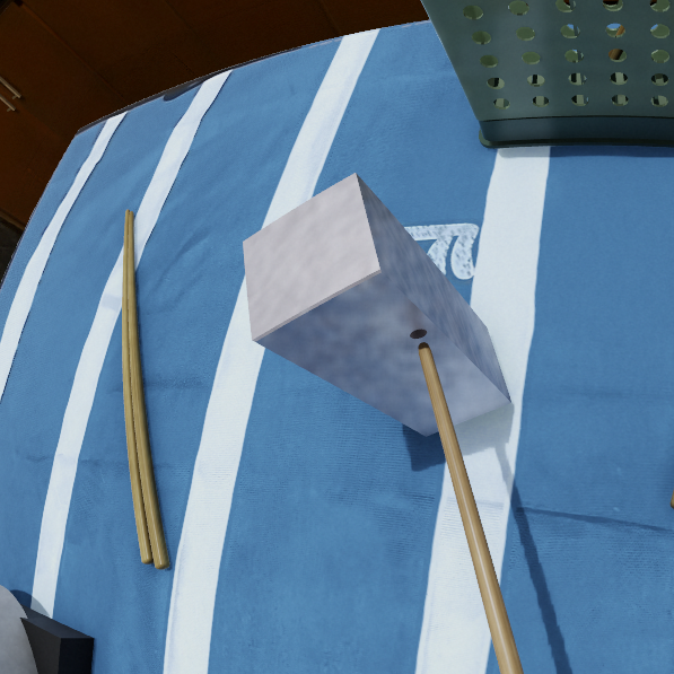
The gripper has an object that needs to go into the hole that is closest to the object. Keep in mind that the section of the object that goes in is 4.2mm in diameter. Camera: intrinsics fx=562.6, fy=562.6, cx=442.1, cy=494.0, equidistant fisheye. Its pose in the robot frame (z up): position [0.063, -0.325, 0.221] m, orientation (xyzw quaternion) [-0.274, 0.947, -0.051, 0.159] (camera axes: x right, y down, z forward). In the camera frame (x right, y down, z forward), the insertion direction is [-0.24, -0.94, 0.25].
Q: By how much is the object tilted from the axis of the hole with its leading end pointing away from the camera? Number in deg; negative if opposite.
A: 1.3
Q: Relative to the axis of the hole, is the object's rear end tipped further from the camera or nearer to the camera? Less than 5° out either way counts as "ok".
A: ok
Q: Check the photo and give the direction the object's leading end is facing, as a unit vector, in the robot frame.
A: [0.75, -0.66, -0.02]
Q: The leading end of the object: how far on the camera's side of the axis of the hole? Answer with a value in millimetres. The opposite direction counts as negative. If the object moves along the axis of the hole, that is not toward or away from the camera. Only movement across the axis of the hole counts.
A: -3.3
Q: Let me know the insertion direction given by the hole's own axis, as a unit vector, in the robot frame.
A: [0.75, -0.66, 0.00]
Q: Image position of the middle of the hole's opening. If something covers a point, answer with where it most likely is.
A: (418, 334)
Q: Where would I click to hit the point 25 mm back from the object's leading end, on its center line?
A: (443, 418)
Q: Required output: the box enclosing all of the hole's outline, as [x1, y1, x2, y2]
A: [409, 329, 426, 338]
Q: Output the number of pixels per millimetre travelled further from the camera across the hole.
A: 1.8
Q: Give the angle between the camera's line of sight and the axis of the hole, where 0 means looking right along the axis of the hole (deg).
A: 58.9
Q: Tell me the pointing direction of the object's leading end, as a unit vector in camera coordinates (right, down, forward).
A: [-0.24, -0.93, 0.27]
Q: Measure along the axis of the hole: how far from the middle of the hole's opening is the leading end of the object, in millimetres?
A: 1.8 mm
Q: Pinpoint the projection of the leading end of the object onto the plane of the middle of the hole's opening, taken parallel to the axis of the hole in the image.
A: (421, 339)
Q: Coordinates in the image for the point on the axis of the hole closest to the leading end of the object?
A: (419, 338)
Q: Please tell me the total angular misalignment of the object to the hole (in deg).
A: 1.3
